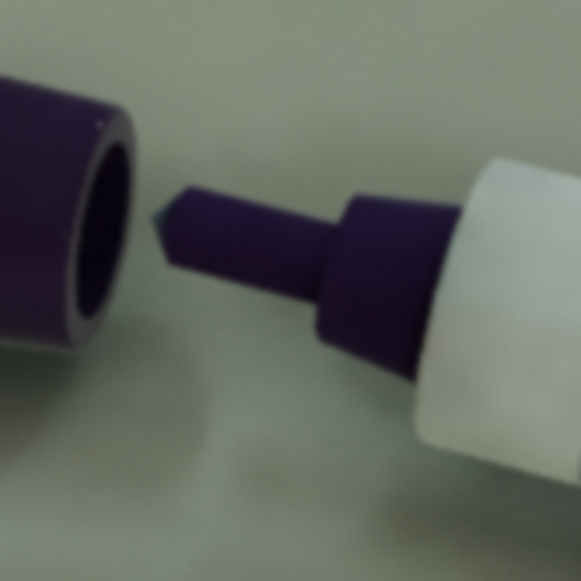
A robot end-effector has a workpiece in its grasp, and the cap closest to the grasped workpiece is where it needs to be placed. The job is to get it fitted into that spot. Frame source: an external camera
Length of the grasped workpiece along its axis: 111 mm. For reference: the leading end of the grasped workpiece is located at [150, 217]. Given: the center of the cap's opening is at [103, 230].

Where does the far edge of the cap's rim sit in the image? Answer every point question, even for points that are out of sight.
[123, 234]
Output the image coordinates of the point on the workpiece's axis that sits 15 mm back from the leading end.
[389, 280]
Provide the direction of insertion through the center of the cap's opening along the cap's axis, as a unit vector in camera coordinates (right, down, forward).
[-0.96, -0.18, 0.23]
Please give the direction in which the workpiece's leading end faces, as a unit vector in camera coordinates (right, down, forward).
[-0.93, -0.25, 0.29]
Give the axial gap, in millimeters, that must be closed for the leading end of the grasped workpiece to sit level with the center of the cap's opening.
3.6 mm
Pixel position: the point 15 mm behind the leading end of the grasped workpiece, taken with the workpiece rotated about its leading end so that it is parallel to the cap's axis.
[395, 263]
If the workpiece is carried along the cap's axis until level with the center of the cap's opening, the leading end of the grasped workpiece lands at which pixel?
[93, 206]
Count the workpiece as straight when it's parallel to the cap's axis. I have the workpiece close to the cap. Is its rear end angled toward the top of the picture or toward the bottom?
Bottom
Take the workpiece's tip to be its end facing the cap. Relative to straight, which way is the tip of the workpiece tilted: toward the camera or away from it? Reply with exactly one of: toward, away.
away
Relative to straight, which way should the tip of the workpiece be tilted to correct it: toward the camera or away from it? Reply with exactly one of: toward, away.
toward
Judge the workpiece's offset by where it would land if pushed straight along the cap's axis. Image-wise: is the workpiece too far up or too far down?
Too far up
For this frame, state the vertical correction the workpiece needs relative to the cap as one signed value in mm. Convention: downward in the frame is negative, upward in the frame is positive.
-1.3 mm
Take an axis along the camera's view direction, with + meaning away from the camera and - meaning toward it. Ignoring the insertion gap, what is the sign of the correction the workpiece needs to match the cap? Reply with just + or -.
+
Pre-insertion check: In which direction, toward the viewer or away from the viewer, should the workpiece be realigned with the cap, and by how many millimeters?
Away from the viewer, 3.6 mm
